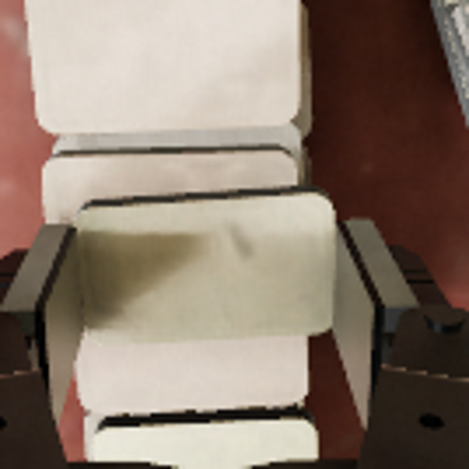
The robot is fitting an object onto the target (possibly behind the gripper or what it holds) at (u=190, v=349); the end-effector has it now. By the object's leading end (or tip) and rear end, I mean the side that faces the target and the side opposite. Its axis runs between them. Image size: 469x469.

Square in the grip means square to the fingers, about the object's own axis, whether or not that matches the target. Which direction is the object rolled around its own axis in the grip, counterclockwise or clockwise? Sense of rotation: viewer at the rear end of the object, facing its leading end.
Counterclockwise

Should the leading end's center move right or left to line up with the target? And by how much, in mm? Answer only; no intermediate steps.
Left, 3 mm

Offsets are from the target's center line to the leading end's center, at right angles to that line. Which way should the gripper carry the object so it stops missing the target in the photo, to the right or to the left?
It should carry it to the left.

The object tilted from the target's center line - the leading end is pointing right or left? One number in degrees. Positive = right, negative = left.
-0.2

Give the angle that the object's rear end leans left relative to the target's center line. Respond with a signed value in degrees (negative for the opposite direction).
-0.2

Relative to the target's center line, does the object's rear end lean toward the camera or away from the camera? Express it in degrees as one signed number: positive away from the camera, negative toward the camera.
1.1

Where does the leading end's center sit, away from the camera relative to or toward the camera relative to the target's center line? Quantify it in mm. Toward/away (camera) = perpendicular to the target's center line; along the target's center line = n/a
Toward, 22 mm

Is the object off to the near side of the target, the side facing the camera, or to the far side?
near

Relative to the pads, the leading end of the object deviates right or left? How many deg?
Unclear from this view: probably between 7.0° left and 26.0° right. A closer look or another angle would help.

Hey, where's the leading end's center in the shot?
(206, 261)

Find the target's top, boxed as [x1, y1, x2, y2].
[66, 277, 310, 417]

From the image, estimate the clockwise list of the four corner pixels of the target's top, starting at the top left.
(66, 292), (306, 277), (310, 404), (82, 417)

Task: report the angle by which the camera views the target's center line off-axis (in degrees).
30.4°

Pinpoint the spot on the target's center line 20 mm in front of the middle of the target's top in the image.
(189, 406)
